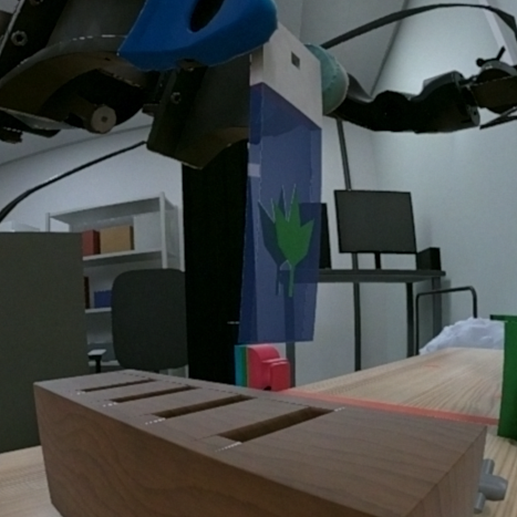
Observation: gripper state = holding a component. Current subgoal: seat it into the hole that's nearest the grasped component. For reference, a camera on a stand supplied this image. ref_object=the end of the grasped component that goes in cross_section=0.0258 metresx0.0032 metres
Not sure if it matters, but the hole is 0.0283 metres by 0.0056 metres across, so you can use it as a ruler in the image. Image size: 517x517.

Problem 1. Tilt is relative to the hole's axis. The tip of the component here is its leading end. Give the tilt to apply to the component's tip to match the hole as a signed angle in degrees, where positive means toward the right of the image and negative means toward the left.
+6°
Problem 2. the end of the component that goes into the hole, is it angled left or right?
left
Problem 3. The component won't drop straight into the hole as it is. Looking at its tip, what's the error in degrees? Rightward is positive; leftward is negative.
-6°
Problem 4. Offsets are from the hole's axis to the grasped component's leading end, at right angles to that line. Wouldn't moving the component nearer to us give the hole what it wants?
Yes
